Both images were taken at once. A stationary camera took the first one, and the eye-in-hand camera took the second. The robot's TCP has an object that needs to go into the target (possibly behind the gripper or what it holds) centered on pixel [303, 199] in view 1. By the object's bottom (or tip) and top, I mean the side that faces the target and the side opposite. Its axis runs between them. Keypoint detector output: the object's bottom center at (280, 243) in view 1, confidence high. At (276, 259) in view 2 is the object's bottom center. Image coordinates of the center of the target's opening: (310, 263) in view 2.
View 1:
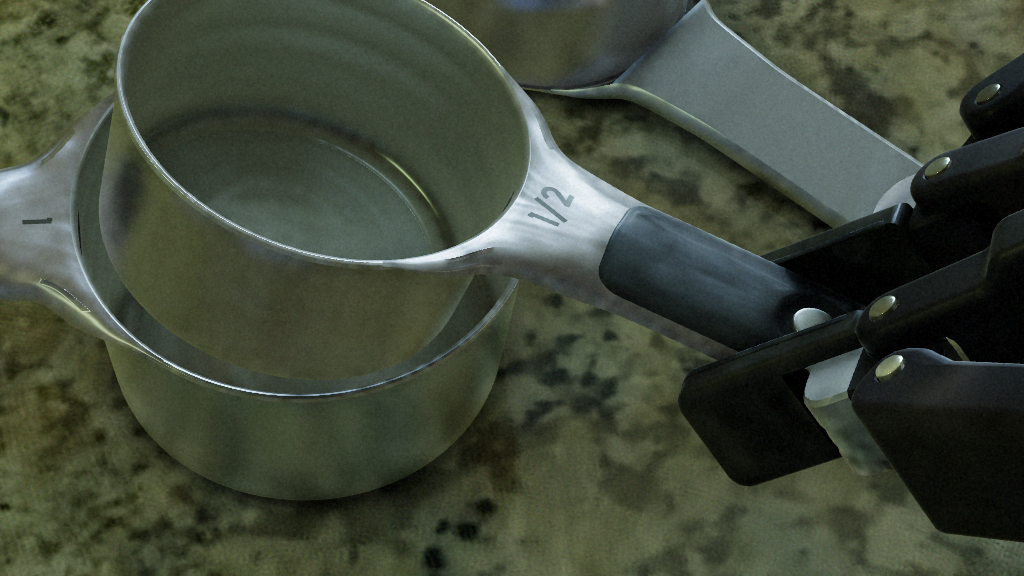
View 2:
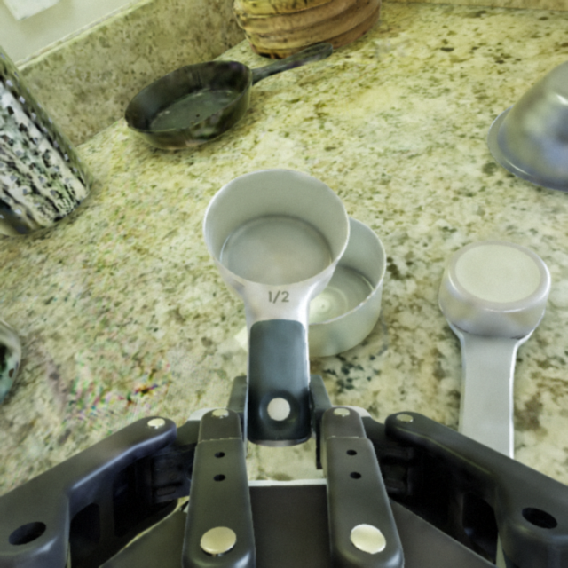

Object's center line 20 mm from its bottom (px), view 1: (308, 165)
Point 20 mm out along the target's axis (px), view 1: (300, 133)
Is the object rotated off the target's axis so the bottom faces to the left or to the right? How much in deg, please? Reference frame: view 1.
15 degrees left
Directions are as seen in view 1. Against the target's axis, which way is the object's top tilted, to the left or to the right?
Right
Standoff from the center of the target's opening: 11.9 mm
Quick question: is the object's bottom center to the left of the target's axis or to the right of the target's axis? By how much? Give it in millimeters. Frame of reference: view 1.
4.3 mm left
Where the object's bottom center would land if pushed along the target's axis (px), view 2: (281, 272)
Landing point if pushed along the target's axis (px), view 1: (282, 280)
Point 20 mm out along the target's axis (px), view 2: (304, 239)
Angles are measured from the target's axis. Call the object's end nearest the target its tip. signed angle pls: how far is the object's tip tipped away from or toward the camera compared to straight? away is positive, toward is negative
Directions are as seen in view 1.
-8°
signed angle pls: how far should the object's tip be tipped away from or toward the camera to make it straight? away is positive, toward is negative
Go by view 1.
+8°
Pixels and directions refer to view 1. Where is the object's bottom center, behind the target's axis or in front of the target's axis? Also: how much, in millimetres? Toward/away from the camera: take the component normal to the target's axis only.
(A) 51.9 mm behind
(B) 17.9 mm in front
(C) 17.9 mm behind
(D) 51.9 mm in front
B
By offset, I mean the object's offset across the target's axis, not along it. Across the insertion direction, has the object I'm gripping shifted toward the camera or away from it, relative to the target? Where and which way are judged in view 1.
It has shifted toward the camera.
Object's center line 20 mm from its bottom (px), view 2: (276, 239)
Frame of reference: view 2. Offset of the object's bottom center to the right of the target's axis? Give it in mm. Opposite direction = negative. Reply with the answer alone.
-18.4
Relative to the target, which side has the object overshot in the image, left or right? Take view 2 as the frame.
Left
